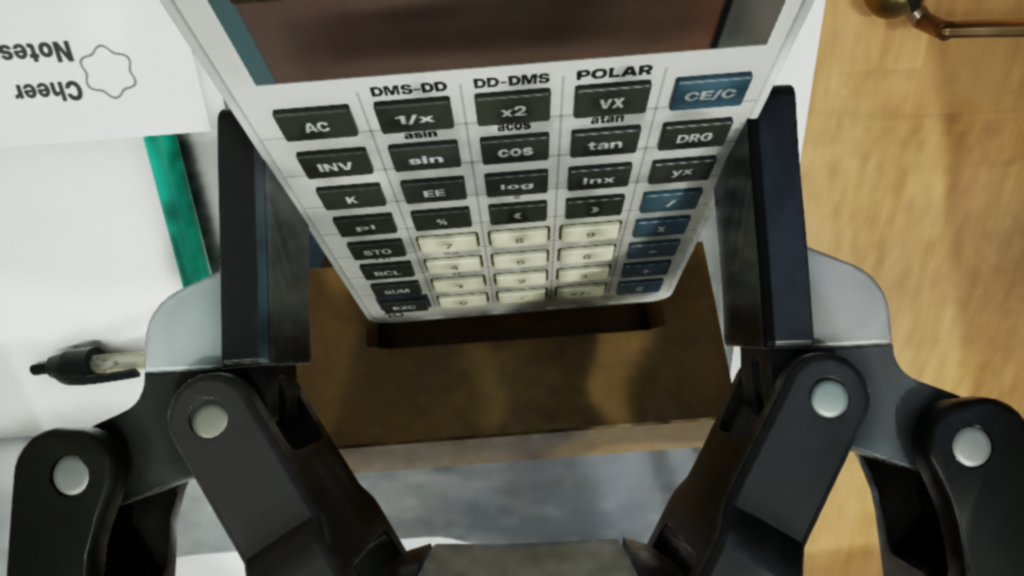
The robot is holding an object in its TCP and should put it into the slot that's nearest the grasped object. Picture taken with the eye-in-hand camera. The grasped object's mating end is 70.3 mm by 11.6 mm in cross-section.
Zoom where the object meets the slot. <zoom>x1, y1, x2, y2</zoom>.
<zoom>170, 0, 700, 530</zoom>
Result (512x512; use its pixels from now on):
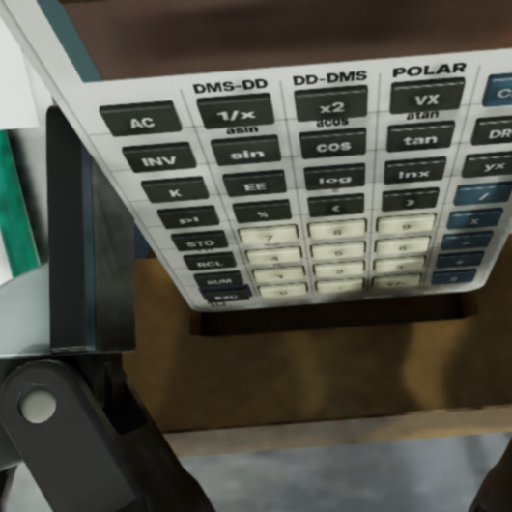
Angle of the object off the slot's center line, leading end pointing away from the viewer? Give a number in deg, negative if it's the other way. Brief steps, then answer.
If it were straight, the object would be seen about 25° from end-on
It's seen about 20° from end-on
Its rear end leans 25 - 20 = 5° toward the viewer, so its leading end points away from the viewer
Final answer: 5
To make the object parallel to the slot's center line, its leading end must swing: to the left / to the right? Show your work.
Leading end at [336, 281]
50 mm back along its center line: [330, 187]
If it were straight, that would be at [338, 169]
The difference has a component of 7.6 px to the left
At about 5.44 px/mm, that's 7.6 / 5.44 = 1.4 mm
Its rear end leans asin(1.4 / 50) = 2° that way, so its leading end points to the right
Final answer: Left
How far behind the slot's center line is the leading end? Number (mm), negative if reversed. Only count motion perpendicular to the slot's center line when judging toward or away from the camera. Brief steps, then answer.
Leading end at [336, 281], slot at [333, 300]
Gap along the axis ≈ 12.1 mm
Pushed straight in, it lands at [336, 301]
Its miss has a component of 1.1 px toward the viewer
Scale that way ≈ 3.54 px/mm
Offset = 1.1 / 3.54 = 0.3 mm
Final answer: -0.3
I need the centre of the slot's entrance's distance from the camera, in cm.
19.5 cm
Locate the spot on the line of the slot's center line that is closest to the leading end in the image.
[333, 280]
